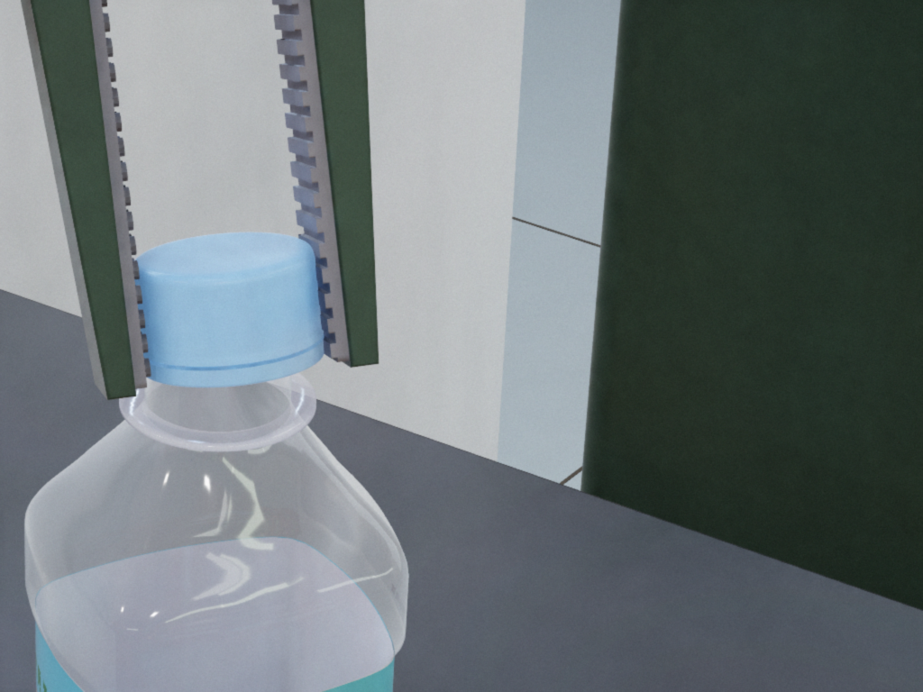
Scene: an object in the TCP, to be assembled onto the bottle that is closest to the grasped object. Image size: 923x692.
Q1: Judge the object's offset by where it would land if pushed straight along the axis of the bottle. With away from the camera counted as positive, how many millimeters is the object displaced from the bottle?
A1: -0.8 mm
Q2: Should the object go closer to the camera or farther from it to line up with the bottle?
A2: Farther
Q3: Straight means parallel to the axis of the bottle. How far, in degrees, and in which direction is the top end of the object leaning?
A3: 6° to the left
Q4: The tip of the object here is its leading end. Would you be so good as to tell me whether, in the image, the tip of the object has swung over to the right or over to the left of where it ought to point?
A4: It has swung 6° over to the right.
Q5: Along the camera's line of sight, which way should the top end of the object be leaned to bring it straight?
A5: Toward the camera
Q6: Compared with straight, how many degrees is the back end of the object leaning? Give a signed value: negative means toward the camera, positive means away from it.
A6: +12°
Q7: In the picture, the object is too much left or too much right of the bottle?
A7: Too much right
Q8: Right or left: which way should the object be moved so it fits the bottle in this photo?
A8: left
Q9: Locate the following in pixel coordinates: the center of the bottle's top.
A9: (217, 395)
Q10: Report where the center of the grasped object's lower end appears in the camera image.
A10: (232, 360)
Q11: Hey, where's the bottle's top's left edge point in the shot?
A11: (118, 394)
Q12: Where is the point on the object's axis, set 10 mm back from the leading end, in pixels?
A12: (226, 304)
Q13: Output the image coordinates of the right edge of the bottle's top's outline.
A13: (317, 397)
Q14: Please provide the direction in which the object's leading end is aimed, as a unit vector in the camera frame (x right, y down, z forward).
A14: [0.07, 0.96, 0.28]
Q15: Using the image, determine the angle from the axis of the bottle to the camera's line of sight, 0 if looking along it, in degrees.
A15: 61
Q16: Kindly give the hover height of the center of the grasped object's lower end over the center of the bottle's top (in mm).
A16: 7.3
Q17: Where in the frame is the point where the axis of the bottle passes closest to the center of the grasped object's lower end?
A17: (218, 358)
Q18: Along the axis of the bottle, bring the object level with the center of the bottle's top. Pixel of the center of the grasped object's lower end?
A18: (231, 398)
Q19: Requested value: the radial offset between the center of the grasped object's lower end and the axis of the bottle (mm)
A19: 2.5
